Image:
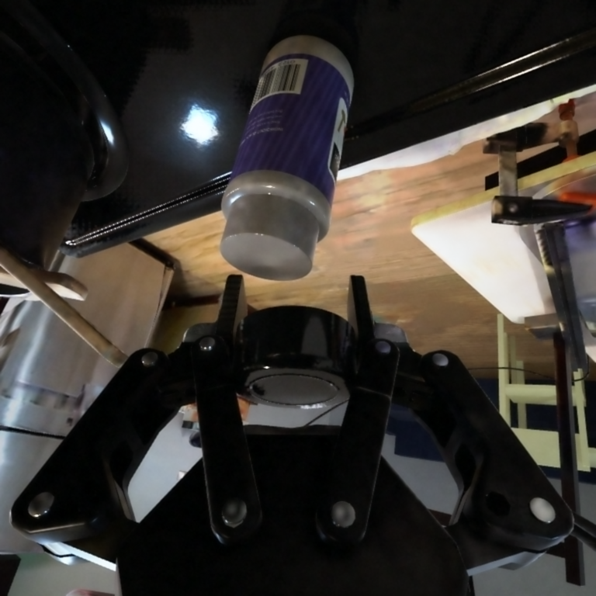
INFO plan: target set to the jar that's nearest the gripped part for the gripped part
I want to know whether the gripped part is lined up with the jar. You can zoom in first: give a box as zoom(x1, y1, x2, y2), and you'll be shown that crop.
zoom(180, 130, 460, 410)
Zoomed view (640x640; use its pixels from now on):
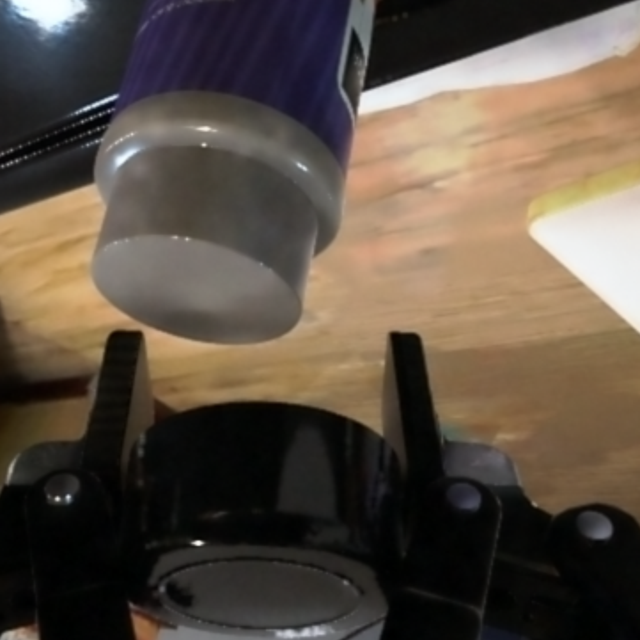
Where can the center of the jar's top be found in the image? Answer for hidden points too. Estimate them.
(196,297)
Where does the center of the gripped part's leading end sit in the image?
(264,470)
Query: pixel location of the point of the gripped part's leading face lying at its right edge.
(395,483)
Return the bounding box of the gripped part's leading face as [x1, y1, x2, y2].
[130, 399, 399, 525]
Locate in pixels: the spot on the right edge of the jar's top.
(302,319)
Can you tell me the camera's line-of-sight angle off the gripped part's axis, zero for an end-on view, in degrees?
63°
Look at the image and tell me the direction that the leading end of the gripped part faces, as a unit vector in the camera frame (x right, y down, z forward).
[0.03, -0.84, 0.54]
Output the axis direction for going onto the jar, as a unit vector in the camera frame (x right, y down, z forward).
[0.17, -0.91, 0.38]
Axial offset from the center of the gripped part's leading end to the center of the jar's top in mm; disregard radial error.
29.8 mm
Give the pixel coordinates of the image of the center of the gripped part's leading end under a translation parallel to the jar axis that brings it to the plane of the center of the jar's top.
(293,312)
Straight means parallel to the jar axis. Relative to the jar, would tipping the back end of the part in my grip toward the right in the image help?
No
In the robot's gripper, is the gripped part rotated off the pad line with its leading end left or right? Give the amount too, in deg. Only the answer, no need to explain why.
right, 1°
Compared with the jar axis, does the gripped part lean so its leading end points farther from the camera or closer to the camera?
farther
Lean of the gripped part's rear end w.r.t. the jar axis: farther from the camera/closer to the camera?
closer
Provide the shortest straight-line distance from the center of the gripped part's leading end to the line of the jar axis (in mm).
17.8 mm
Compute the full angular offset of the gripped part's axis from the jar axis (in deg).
13°
